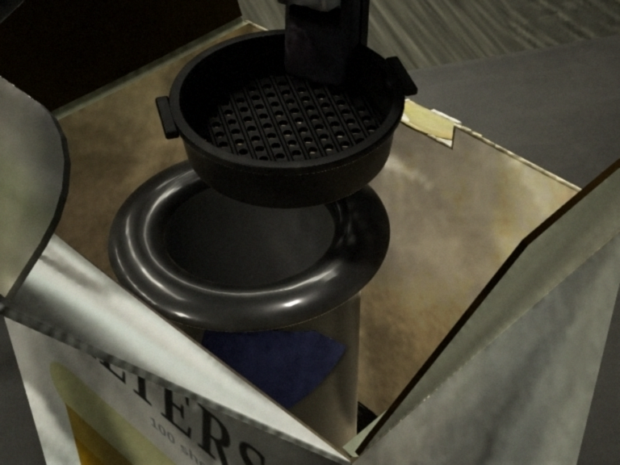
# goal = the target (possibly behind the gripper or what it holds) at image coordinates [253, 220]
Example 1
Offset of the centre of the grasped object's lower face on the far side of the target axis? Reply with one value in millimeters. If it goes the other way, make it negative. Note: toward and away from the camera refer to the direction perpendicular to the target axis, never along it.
14.4
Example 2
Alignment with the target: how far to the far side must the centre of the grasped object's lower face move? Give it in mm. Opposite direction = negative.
-14.4
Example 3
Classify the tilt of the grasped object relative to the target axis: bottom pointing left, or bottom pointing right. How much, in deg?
1 deg right
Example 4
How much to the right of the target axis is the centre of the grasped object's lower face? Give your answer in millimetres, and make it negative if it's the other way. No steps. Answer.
11.1
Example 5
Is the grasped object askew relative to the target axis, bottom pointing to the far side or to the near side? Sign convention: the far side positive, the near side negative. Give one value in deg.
0
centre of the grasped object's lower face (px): (287, 140)
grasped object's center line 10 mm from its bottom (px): (286, 111)
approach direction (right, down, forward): [0.02, 0.76, 0.65]
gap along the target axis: 18.0 mm
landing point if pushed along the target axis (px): (289, 188)
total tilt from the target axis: 1 deg
